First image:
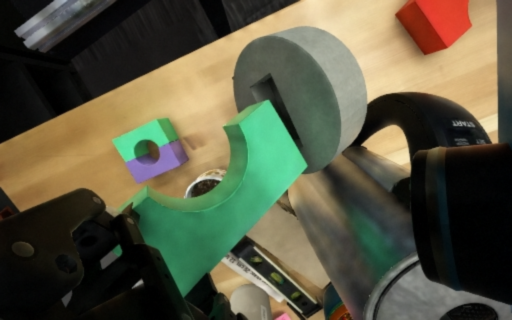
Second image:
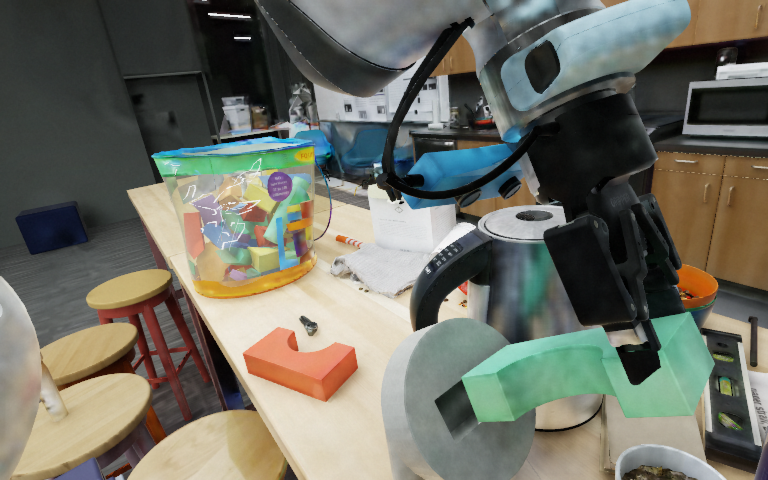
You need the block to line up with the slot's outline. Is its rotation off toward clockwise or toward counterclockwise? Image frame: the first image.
It's off toward clockwise.

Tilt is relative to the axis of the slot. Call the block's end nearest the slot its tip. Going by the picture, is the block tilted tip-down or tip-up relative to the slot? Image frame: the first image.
tip-up

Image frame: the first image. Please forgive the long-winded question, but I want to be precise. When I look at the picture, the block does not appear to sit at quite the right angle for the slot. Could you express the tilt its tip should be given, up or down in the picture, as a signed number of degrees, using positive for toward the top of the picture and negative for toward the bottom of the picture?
-9°

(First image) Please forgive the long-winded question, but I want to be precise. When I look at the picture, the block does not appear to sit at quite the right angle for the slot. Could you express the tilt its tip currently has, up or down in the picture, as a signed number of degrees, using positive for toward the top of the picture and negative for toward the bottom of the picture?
+9°

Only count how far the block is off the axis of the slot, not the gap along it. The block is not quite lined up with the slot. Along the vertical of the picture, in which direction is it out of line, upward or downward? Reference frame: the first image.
Downward

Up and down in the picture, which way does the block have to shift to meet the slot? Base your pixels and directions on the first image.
Up

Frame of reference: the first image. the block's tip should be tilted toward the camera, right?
no

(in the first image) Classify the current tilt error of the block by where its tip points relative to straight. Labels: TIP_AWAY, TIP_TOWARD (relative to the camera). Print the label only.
TIP_TOWARD

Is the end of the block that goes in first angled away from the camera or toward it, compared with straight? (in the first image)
toward

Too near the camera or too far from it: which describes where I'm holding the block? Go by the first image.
Too near the camera.
